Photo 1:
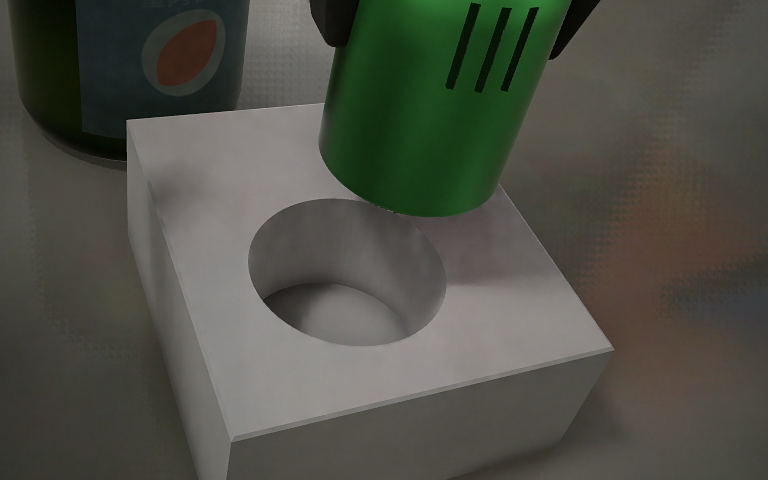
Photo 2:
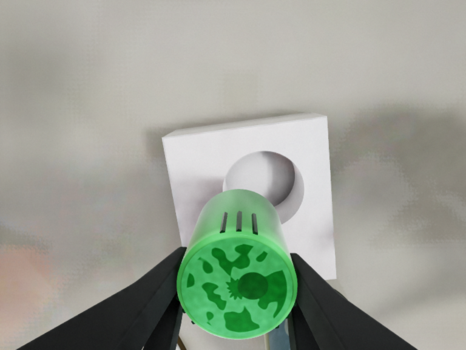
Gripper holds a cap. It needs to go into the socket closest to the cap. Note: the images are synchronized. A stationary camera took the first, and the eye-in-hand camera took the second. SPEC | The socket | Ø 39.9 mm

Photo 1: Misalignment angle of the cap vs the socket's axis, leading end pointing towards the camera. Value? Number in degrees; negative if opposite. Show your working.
If it were straight, the cap would be seen about 53° from end-on
It's seen about 52° from end-on
Its tail end leans 53 - 52 = 1° nearer to the camera, so its leading end points further from the camera
So: -1
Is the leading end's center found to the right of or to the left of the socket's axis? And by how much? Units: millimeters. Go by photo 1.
6.0 mm right
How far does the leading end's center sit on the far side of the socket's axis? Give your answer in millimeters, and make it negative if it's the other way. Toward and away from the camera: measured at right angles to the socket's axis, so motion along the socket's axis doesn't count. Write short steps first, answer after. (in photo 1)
Photo 1: leading end at (409, 153), socket at (349, 266)
Photo 2: leading end at (238, 228), socket at (263, 191)
Let g be the gap along the axis, d the offset away from photo 1's camera, and s the offset to the right in photo 1
s ≈ 6.0 mm
In photo 1 it looks 24.3 mm out along the axis: 0.7 g + 0.71 d - 0.02 s = 24.3
In photo 2 it looks -14.2 mm across the axis (right is positive): -0.63 d - 0.78 s = -14.2
Solving: g = 19.6 mm, d = 15.1 mm
So: 15.1
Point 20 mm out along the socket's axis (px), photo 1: (367, 192)
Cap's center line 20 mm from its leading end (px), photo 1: (434, 69)
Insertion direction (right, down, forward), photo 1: [-0.19, 0.70, 0.69]
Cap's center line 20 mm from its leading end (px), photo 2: (238, 250)
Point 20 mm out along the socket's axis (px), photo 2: (266, 205)
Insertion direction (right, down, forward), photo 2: [0.02, -0.25, 0.97]
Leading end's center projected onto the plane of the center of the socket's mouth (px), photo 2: (239, 212)
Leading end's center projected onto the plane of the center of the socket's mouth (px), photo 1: (390, 224)
